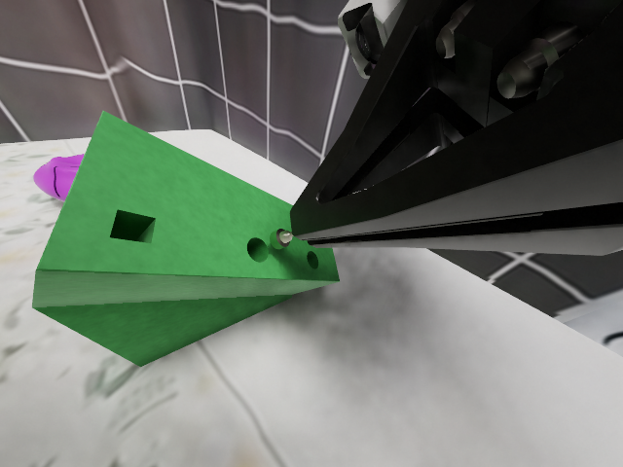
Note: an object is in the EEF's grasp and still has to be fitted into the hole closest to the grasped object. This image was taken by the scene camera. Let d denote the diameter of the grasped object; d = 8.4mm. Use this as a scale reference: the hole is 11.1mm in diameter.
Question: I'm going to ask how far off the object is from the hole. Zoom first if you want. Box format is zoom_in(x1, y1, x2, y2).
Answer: zoom_in(220, 210, 320, 310)
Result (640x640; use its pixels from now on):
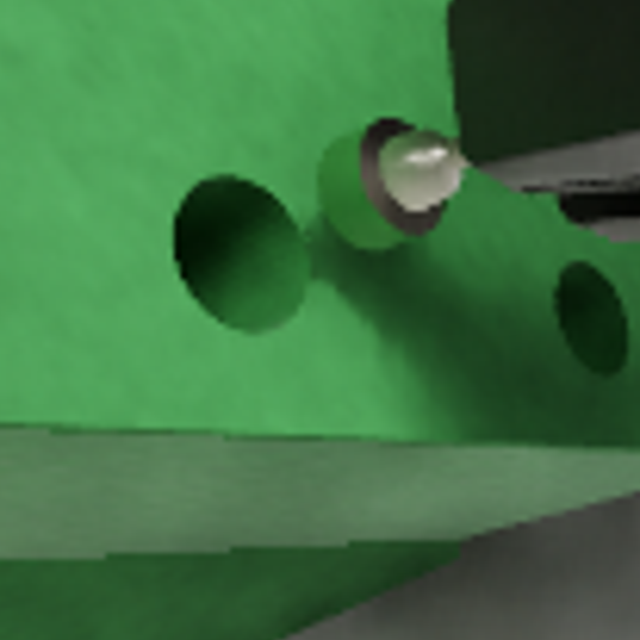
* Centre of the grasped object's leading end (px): (363, 192)
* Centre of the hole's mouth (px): (244, 253)
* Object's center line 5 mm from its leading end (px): (414, 170)
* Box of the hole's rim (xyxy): [172, 176, 308, 333]
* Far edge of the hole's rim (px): (297, 226)
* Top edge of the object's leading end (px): (338, 138)
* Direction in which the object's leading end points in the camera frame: [-0.79, 0.31, 0.52]
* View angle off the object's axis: 47.9°
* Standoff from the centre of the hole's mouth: 5.4 mm
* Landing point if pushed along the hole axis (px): (312, 218)
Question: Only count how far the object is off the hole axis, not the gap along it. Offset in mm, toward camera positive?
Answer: -7.2 mm
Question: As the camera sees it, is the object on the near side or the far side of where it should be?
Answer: the far side
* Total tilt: 2.9°
